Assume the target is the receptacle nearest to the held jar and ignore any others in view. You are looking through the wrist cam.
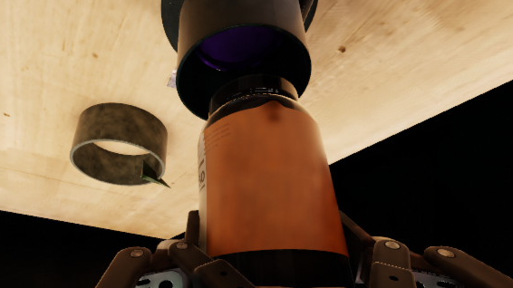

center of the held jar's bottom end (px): x=251, y=108
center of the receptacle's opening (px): x=241, y=85
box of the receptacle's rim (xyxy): [179, 26, 308, 125]
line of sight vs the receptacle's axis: 45°

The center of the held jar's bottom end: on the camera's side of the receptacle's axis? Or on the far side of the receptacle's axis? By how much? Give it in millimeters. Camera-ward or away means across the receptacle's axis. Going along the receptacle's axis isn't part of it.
16 mm to the far side

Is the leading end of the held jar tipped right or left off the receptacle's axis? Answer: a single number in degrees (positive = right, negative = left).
-1

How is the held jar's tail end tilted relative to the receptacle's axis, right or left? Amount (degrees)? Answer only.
1° right
